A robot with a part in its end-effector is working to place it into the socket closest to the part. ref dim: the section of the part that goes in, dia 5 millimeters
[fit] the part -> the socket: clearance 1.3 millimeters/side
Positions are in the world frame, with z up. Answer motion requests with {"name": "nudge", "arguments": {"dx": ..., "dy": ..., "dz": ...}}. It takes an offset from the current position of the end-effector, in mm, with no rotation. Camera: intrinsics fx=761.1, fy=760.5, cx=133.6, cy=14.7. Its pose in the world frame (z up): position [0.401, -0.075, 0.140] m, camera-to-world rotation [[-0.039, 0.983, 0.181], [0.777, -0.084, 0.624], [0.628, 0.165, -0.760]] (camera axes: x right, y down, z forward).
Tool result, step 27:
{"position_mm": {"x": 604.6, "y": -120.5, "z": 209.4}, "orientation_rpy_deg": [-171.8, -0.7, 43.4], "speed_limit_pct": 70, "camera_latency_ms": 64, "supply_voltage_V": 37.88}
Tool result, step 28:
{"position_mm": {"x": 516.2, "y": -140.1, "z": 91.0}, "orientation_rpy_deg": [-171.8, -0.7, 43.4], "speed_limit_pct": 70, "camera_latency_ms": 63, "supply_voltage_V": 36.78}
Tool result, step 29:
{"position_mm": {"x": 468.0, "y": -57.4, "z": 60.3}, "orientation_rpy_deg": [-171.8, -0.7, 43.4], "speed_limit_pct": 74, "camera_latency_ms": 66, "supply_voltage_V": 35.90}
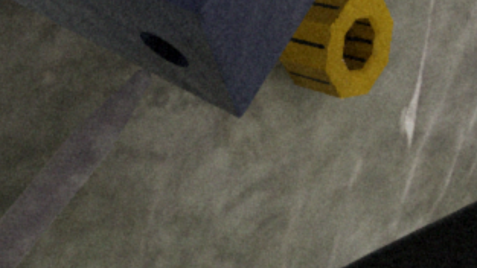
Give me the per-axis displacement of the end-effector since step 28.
{"x": -48.2, "y": 82.7, "z": -30.7}

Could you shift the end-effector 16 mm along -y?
{"name": "nudge", "arguments": {"dx": 0.0, "dy": -16.0, "dz": 0.0}}
